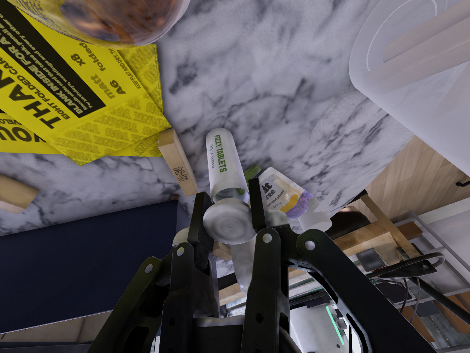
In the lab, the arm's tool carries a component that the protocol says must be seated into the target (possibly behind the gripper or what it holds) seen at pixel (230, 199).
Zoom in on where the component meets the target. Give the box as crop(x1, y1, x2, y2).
crop(180, 160, 280, 260)
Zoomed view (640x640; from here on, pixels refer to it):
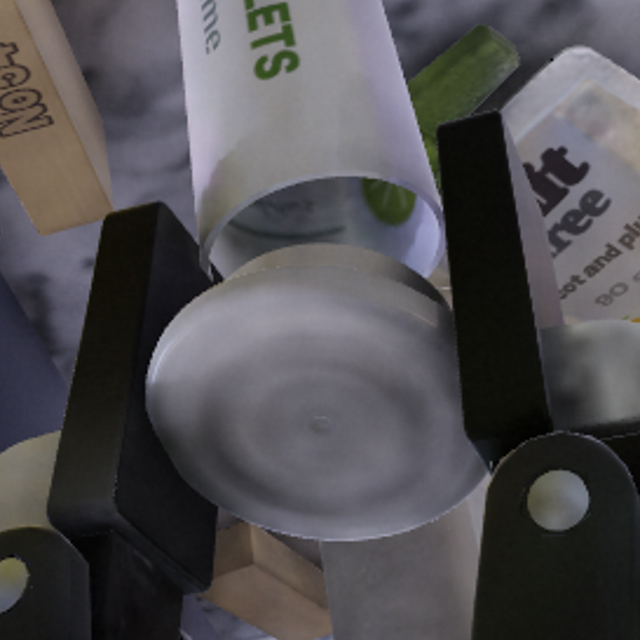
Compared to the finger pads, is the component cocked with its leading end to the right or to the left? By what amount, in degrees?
0 degrees
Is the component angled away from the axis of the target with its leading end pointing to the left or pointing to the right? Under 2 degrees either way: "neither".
right
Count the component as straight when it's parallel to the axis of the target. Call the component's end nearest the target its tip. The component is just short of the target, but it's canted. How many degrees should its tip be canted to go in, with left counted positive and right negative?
+13°
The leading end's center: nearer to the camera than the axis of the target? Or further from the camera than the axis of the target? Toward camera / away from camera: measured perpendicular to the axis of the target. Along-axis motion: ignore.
nearer
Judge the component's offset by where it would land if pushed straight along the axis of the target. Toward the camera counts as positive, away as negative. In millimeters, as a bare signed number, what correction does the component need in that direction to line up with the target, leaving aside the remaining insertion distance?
-5.9
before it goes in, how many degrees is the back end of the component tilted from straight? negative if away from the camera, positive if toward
+16°
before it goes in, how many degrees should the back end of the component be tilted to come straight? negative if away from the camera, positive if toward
-16°
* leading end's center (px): (332, 347)
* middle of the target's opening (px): (326, 253)
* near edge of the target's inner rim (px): (312, 178)
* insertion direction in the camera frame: [-0.17, -0.70, 0.69]
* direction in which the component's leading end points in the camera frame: [0.09, -0.51, 0.85]
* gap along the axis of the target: 16.4 mm
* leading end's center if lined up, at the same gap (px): (349, 373)
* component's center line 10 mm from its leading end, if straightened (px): (348, 433)
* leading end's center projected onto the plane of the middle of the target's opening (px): (309, 225)
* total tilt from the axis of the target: 21 degrees
